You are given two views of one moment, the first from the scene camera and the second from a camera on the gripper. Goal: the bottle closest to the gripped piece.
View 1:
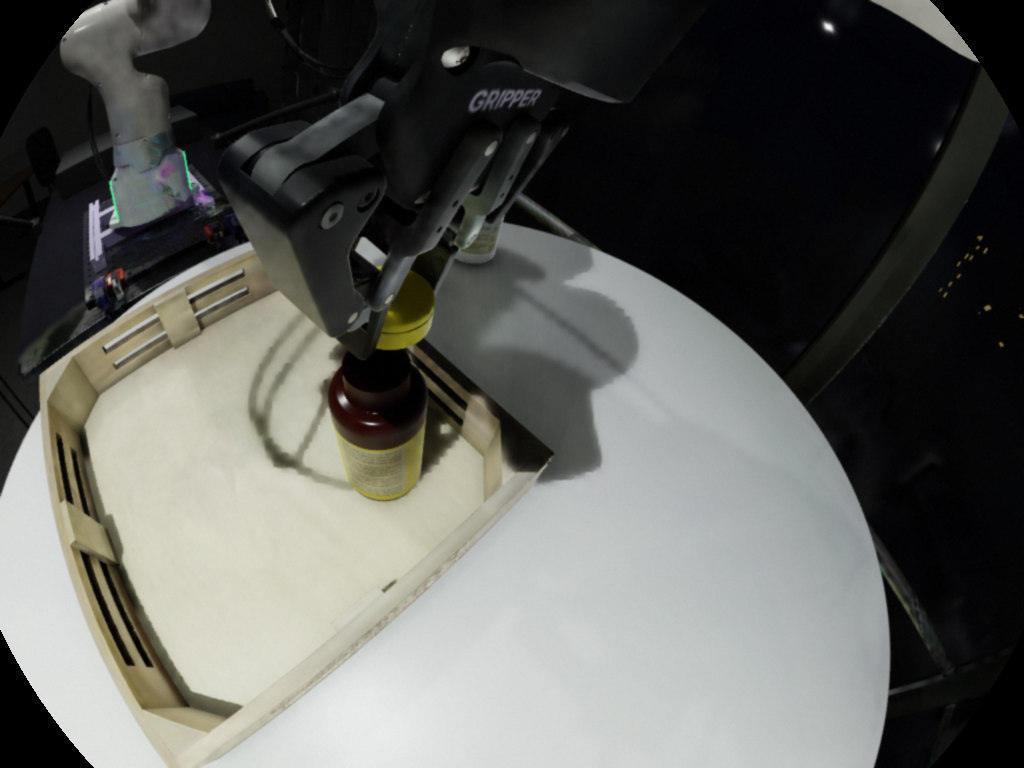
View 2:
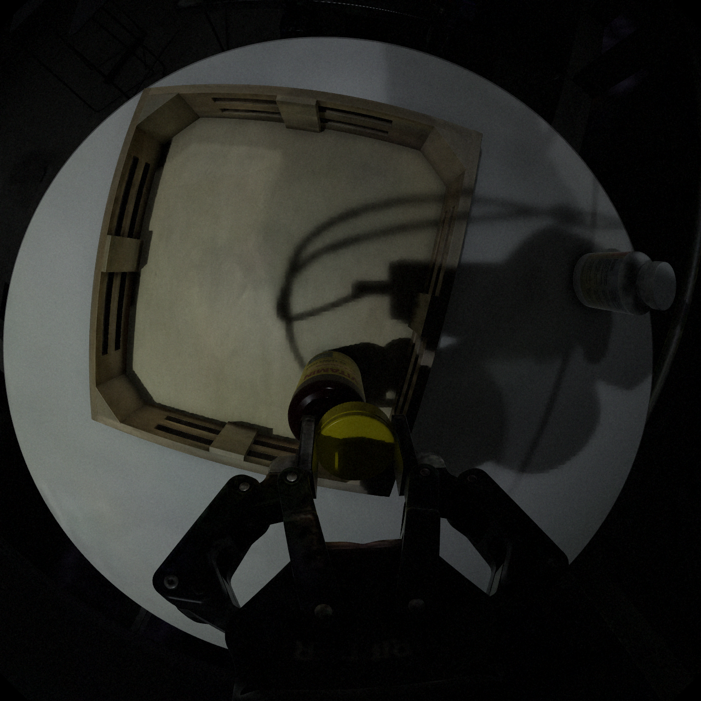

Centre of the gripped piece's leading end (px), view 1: (388, 316)
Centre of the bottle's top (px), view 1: (376, 364)
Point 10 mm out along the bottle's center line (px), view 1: (375, 349)
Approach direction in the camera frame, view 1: [-0.24, 0.61, 0.75]
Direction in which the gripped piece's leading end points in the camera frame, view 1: [-0.31, 0.57, 0.76]
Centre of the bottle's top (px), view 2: (326, 433)
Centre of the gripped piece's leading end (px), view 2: (354, 435)
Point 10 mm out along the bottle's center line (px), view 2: (325, 441)
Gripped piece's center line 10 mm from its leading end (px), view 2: (355, 445)
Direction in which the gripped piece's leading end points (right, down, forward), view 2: [-0.02, -0.29, 0.96]
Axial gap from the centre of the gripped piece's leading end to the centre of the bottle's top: 15 mm
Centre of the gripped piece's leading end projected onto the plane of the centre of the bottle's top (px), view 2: (353, 423)
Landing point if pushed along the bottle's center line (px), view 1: (388, 338)

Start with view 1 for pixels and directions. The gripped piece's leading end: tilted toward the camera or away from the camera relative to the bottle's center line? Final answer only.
Away

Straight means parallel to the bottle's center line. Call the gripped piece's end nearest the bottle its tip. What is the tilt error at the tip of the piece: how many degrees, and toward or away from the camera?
3° away from the camera

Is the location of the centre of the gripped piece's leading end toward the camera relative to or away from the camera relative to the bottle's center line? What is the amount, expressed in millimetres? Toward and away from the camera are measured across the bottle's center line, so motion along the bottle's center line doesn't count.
Away, 16 mm

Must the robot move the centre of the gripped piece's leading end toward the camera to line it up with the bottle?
Yes

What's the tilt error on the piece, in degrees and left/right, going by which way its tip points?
4° left

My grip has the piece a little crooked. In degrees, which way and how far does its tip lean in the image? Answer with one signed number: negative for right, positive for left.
4°

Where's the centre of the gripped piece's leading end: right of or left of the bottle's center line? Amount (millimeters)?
Right, 6 mm

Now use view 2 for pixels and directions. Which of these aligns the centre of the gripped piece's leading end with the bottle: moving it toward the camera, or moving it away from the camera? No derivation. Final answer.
Away

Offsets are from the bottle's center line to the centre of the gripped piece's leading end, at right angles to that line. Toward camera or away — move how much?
7 mm away from the camera.
